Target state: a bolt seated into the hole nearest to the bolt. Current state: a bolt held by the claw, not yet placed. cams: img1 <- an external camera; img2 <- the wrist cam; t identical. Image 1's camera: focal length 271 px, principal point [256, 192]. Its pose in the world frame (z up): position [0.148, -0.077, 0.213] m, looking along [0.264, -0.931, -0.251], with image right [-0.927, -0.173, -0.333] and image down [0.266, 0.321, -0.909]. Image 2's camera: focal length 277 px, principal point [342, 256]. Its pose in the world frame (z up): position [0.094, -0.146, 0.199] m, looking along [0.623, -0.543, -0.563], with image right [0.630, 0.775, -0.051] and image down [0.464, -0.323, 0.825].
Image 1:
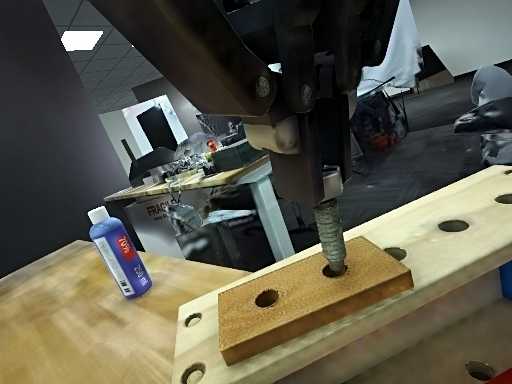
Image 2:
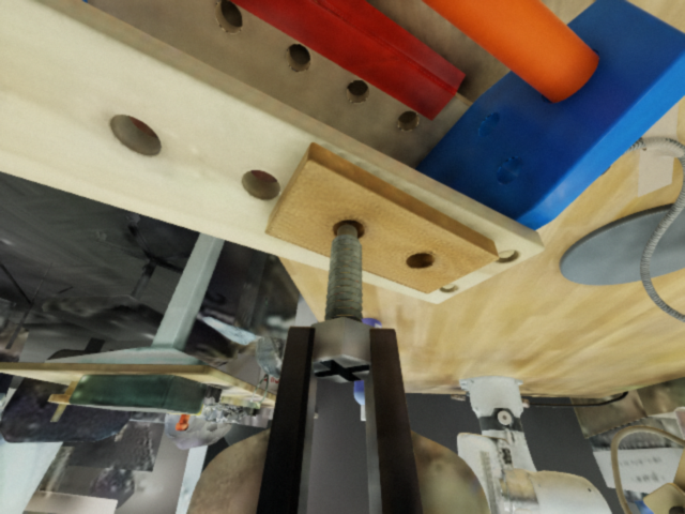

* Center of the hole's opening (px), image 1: [334, 269]
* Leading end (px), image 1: [337, 267]
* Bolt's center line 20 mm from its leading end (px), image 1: [330, 232]
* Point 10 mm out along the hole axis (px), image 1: [329, 252]
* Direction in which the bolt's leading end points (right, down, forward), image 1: [0.27, 0.90, 0.35]
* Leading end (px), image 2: [347, 231]
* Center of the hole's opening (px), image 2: [348, 231]
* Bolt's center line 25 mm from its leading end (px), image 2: [344, 286]
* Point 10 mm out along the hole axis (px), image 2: [347, 252]
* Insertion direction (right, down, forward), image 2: [0.05, -0.83, 0.56]
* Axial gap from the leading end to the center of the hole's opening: 0.0015 m
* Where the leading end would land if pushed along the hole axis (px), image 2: [347, 228]
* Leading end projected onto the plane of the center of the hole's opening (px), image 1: [338, 269]

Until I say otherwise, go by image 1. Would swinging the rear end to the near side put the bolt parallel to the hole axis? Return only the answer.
No

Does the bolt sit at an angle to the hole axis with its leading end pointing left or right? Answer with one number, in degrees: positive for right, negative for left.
-5

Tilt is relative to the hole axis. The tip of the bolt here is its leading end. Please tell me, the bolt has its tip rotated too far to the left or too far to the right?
Too far to the left.

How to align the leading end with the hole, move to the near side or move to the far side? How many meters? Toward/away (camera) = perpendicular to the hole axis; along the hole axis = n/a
0.0008 m to the far side

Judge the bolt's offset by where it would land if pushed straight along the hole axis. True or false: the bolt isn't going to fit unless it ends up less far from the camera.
False

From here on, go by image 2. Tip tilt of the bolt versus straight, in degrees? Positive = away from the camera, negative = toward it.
+7°

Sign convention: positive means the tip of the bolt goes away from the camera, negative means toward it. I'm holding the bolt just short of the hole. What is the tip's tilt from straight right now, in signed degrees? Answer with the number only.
7
